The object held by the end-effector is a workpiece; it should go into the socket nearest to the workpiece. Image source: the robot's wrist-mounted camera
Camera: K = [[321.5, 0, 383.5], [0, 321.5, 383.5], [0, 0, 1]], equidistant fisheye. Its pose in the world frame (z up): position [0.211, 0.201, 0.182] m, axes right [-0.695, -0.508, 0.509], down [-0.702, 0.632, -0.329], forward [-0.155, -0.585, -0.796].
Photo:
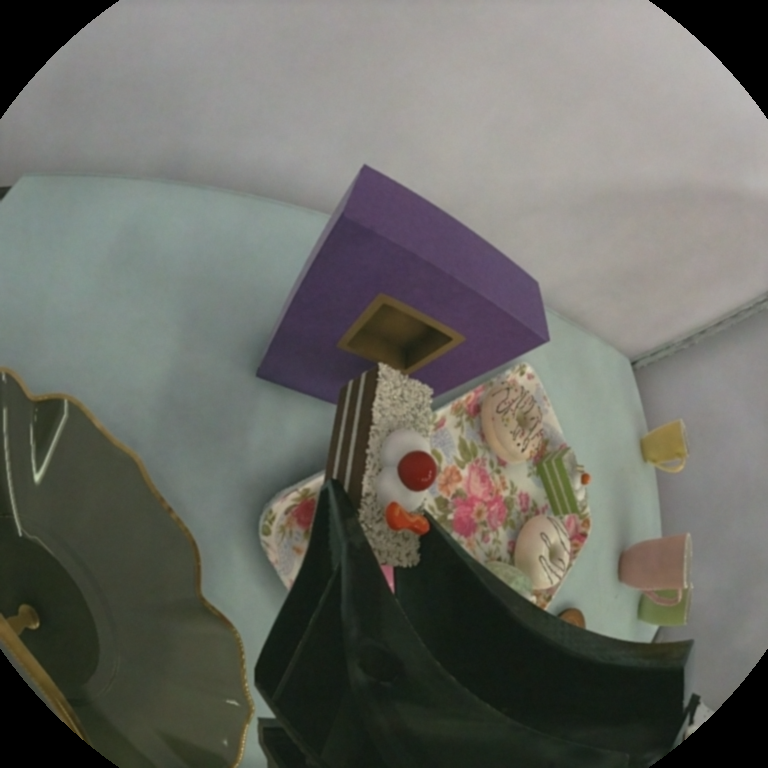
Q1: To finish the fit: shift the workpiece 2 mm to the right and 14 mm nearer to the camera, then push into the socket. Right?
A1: No. Roll the workpiece 7 deg anticlockwise, as seen from its back end. Then make that move, and guide it straight in.
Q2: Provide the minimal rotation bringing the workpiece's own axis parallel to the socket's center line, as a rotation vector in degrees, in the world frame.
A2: [-1, -1, -1]
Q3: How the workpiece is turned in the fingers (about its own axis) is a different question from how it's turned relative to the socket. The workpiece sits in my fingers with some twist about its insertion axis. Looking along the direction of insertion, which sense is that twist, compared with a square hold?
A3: Clockwise
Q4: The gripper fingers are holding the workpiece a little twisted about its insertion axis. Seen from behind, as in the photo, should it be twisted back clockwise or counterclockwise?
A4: Counterclockwise
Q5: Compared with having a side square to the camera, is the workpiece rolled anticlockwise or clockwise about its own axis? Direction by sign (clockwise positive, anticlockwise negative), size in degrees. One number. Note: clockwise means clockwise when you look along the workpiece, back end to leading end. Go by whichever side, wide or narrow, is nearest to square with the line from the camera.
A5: 35
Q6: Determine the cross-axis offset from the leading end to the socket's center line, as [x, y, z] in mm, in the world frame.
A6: [4.0, 2.1, 13.3]
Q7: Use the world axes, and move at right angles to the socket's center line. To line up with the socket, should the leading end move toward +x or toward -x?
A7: +x
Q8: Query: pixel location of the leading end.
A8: [385, 385]
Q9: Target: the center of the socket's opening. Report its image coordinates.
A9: [396, 341]
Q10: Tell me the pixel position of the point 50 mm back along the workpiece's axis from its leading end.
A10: [372, 504]
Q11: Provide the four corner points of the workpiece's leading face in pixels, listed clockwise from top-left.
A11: [338, 384], [380, 359], [434, 386], [388, 405]
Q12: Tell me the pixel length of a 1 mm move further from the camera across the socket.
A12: 1.4
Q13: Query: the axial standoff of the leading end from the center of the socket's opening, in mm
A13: 14 mm
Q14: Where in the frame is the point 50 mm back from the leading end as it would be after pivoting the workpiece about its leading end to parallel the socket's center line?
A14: [368, 503]
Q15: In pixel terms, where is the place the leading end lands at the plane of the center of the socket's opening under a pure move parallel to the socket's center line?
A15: [389, 357]
